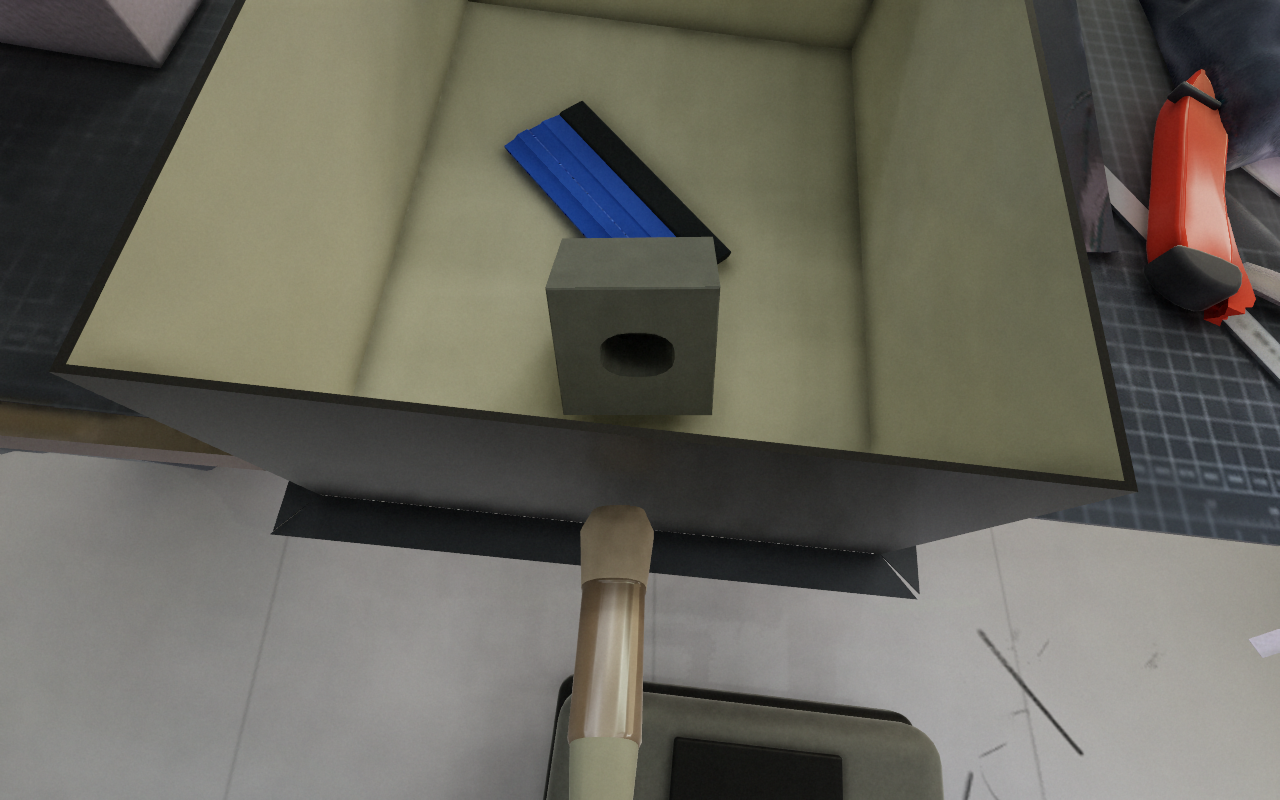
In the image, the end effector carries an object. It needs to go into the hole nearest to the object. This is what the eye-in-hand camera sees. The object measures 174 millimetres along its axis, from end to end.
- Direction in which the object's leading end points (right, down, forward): [0.02, -0.62, 0.79]

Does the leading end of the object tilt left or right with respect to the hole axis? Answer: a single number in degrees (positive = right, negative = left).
-1.0
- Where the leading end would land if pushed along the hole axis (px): x=630, y=372
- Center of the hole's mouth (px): x=637, y=355
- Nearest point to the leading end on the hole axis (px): x=627, y=494

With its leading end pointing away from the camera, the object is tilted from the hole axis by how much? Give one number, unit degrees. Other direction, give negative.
0.9
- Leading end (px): x=618, y=513

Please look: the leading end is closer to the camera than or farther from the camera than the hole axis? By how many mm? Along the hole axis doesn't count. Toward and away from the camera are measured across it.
6.4 mm farther

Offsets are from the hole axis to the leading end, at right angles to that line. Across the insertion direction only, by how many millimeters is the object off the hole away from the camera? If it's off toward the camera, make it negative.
+6.4 mm
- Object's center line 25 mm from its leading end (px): x=612, y=612
